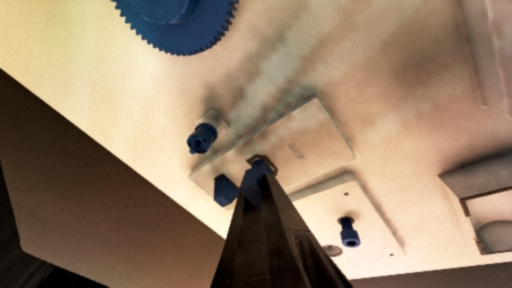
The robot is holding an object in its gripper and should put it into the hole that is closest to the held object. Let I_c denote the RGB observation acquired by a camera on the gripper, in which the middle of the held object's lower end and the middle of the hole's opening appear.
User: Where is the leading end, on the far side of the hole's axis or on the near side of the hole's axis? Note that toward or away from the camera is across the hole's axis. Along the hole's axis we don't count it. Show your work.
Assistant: Leading end at [264, 167], hole at [263, 167]
Gap along the axis ≈ 3.3 mm
Pushed straight in, it lands at [265, 164]
Its miss has a component of 2.6 px to the near side
Scale that way ≈ 1.06 px/mm
Offset = 2.6 / 1.06 = 2.5 mm
=> Near side
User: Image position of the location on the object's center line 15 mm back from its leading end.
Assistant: [260, 183]
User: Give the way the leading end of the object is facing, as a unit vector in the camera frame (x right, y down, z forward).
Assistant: [0.21, -0.56, 0.80]
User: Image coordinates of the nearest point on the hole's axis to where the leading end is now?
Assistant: [263, 170]
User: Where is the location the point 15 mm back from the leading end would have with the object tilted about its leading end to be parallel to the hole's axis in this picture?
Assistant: [261, 183]
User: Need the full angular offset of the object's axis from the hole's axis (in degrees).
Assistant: 3
